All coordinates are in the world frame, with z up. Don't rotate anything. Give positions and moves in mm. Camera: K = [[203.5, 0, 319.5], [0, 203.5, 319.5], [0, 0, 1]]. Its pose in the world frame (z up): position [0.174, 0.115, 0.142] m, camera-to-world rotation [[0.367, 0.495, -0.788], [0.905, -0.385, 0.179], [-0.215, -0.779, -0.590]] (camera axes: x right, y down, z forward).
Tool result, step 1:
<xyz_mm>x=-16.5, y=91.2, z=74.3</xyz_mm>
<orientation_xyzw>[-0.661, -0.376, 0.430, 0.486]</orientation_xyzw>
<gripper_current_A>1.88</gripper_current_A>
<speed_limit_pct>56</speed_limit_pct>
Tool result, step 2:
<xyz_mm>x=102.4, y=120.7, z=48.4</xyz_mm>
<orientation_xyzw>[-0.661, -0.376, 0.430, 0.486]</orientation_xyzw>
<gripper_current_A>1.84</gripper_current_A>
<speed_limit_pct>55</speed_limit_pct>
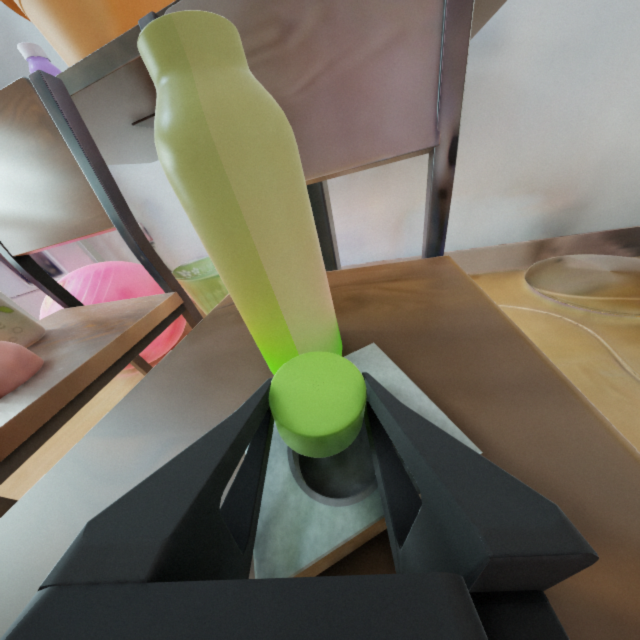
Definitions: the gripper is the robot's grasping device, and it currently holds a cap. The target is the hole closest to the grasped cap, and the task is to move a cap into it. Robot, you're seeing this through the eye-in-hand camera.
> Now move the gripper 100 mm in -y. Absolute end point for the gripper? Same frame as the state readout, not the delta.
x=102.4, y=20.7, z=48.4
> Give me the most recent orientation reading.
[-0.661, -0.376, 0.430, 0.486]
